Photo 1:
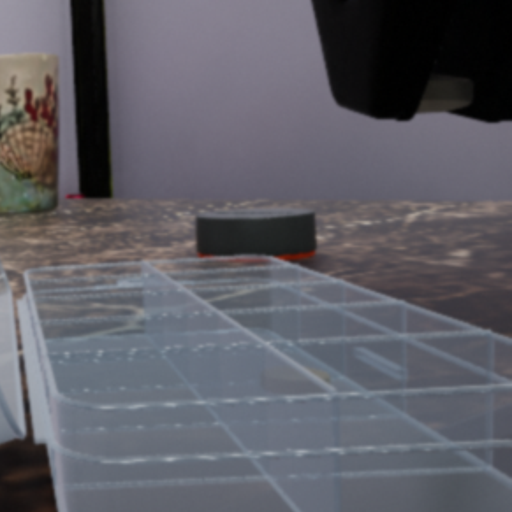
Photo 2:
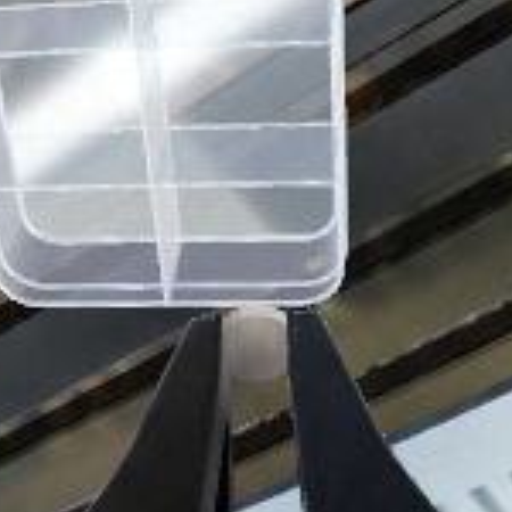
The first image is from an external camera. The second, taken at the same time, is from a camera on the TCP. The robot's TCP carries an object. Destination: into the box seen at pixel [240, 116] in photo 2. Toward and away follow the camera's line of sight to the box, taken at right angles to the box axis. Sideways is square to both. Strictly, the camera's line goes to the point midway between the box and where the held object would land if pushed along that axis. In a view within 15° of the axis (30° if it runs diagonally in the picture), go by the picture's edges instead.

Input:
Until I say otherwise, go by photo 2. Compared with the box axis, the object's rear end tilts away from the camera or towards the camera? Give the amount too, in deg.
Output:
Towards, 0.5 degrees
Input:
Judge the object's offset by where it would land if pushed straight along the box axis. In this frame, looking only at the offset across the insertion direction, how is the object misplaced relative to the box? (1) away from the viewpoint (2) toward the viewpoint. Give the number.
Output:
1
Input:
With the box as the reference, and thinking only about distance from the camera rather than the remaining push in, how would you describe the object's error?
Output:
Further from the camera than the target
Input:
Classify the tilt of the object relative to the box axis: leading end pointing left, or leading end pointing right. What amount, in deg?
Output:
Left, 4.8 degrees
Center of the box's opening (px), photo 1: (340, 321)
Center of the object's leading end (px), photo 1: (418, 113)
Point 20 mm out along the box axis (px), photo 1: (336, 192)
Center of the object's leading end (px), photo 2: (256, 332)
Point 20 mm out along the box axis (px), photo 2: (230, 183)
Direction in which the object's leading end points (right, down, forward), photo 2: [0.00, -0.59, 0.81]
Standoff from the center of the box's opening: 30.9 mm
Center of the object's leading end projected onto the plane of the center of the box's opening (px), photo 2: (267, 212)
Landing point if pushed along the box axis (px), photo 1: (421, 346)
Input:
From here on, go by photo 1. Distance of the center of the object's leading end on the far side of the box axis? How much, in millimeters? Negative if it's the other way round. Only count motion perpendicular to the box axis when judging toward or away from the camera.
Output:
-15.3
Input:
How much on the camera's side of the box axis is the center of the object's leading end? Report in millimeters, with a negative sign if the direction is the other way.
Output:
15.3
